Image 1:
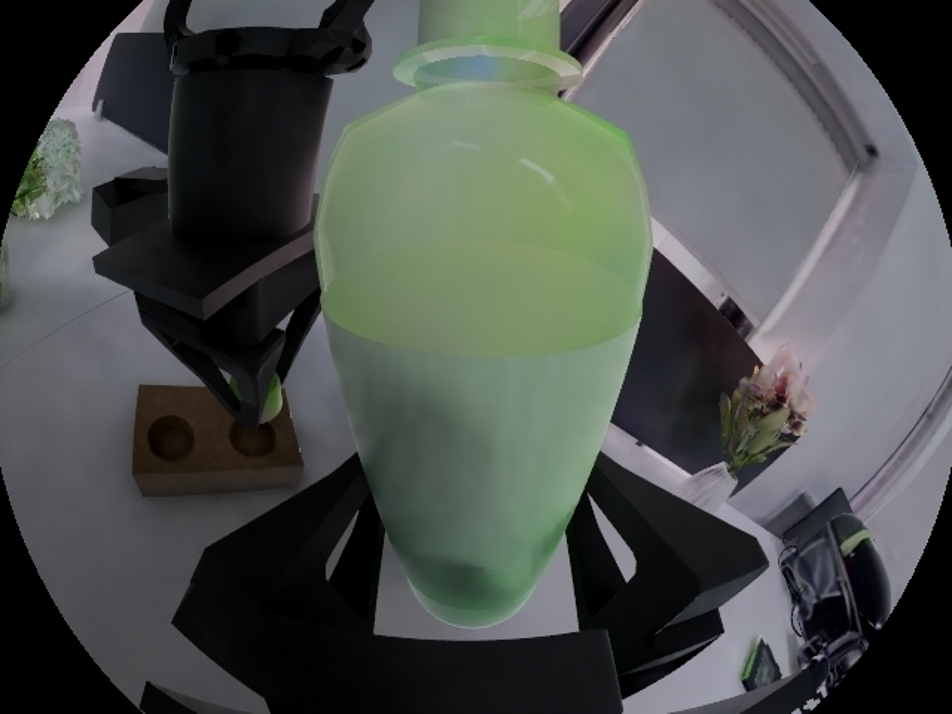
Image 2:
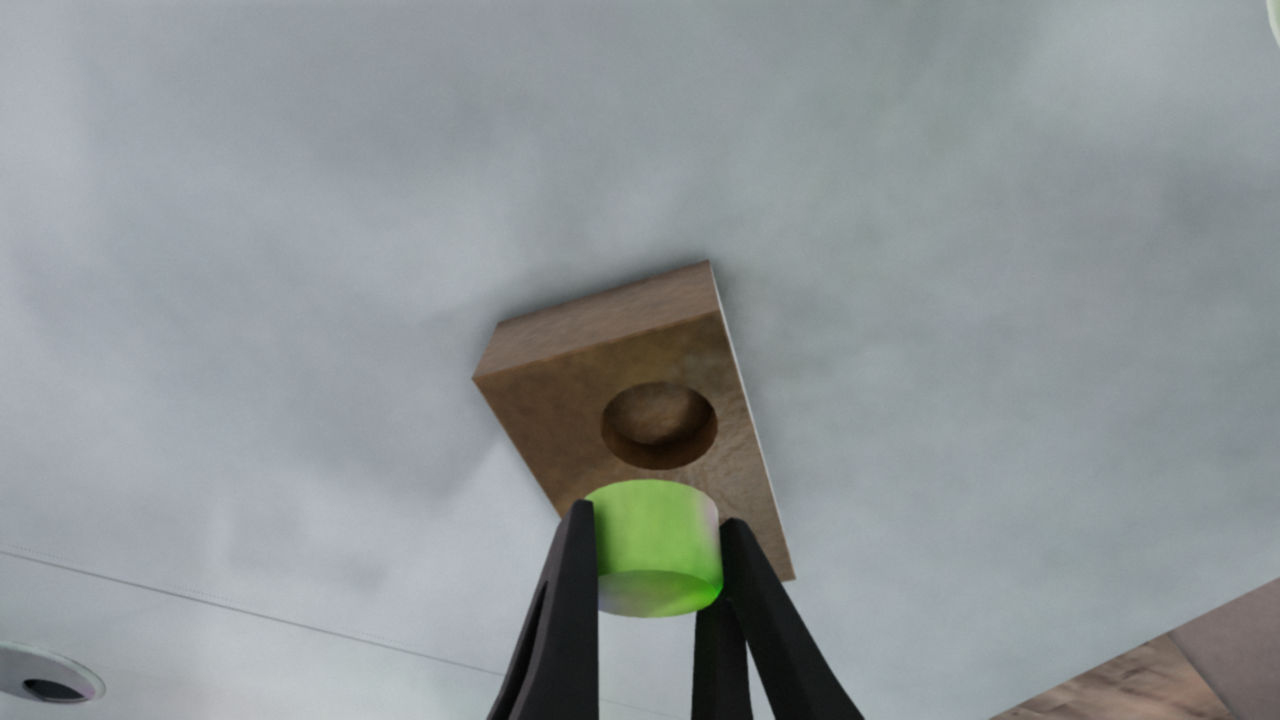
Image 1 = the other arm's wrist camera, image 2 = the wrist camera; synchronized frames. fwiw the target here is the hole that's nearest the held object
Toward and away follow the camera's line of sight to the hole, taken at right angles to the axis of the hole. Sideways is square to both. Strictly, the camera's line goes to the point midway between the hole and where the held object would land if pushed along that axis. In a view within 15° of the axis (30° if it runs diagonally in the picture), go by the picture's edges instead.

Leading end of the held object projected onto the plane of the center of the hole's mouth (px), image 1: x=253, y=431
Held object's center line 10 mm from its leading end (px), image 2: x=647, y=560
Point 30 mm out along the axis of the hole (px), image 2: x=660, y=522
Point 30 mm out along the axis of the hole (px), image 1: x=256, y=404
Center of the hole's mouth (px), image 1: x=252, y=435
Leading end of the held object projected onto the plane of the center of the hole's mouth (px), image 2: x=648, y=428
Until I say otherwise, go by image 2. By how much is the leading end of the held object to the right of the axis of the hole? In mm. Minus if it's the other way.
-3
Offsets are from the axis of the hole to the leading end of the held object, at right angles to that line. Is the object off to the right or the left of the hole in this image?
The left
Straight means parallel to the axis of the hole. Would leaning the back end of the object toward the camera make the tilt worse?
No
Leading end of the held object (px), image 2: x=647, y=515
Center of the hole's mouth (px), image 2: x=658, y=428
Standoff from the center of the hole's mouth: 28 mm
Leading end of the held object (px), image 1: x=256, y=402
